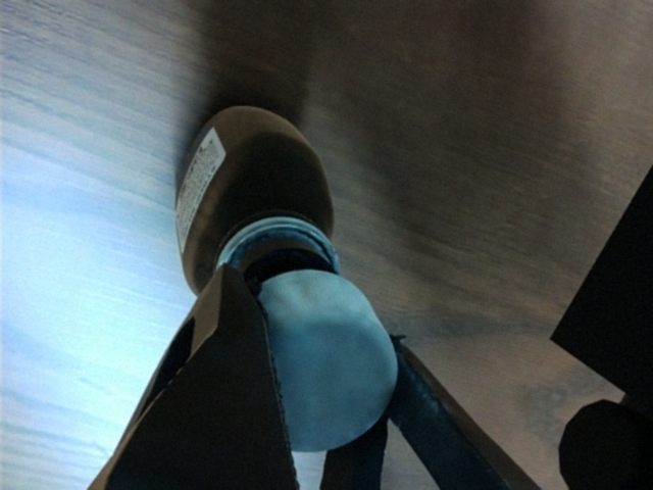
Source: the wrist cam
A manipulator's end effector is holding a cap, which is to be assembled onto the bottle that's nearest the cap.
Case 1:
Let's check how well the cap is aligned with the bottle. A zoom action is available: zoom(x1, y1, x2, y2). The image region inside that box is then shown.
zoom(150, 180, 460, 490)
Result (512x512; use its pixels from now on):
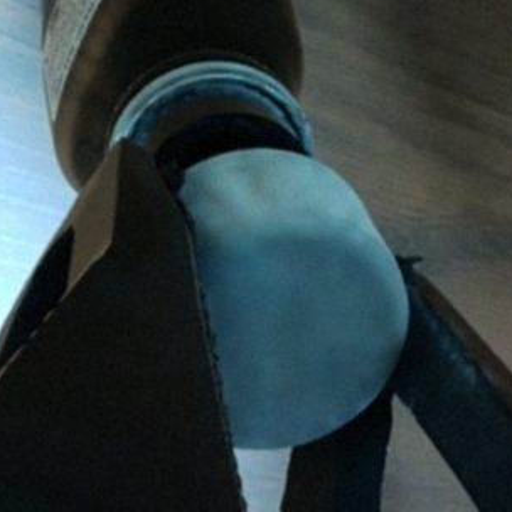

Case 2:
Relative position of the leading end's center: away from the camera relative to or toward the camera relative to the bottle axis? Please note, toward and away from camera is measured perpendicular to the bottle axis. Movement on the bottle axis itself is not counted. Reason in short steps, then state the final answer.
Leading end at (249, 267), bottle at (228, 200)
Gap along the axis ≈ 23.2 mm
Pushed straight on, it lands at (215, 185)
Its miss has a component of 18.6 px toward the camera
Scale that way ≈ 6.8 px/mm
Offset = 18.6 / 6.8 = 2.7 mm
Answer: Toward
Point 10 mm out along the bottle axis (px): (242, 233)
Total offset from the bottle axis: 2.9 mm
